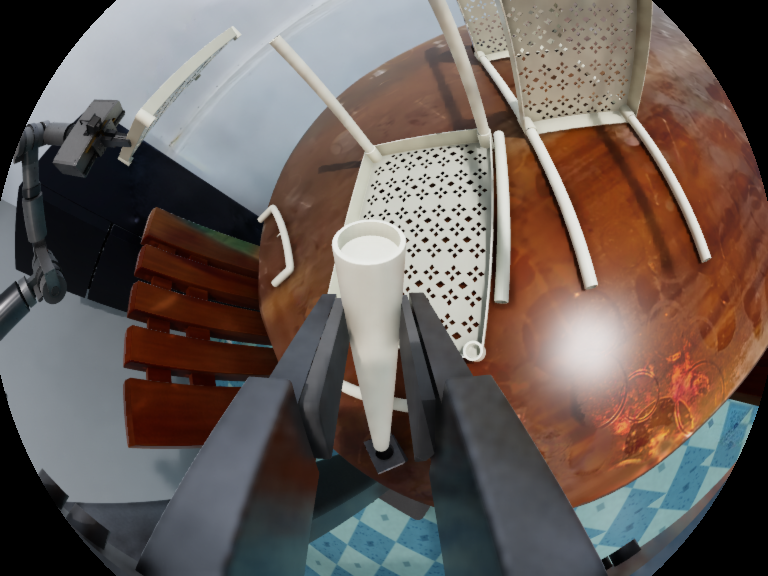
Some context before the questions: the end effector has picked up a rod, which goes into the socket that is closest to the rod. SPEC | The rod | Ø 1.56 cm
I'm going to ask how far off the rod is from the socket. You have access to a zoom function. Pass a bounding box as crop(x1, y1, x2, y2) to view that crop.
crop(340, 400, 440, 500)
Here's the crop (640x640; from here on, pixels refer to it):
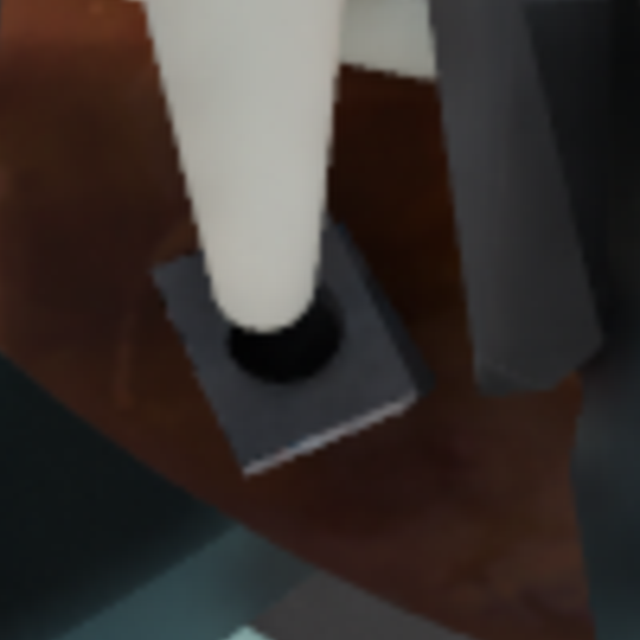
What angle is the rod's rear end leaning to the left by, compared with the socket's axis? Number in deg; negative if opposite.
-0.7
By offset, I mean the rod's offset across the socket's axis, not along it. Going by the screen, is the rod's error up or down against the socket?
The error is up on the screen.
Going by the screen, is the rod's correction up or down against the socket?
The correction is down on the screen.
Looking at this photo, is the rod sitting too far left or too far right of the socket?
It's sitting too far left.
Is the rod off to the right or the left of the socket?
It's off to the left.
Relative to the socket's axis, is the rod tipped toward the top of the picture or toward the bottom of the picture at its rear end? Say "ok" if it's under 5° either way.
ok
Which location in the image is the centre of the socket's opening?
(282,325)
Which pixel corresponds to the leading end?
(263,282)
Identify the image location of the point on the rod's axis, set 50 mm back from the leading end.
(259,223)
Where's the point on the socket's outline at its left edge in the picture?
(220,325)
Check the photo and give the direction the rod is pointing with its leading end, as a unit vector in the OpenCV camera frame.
[0.00, 0.67, 0.74]
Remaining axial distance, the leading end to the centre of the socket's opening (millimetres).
Can't tell exactly when looking along the axis: probably 1 to 31 mm. A look from the side would help.
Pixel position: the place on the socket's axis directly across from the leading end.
(281,321)
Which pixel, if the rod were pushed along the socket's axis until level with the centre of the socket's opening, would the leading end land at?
(264,287)
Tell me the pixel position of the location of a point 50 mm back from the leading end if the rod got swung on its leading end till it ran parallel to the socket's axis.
(254,227)
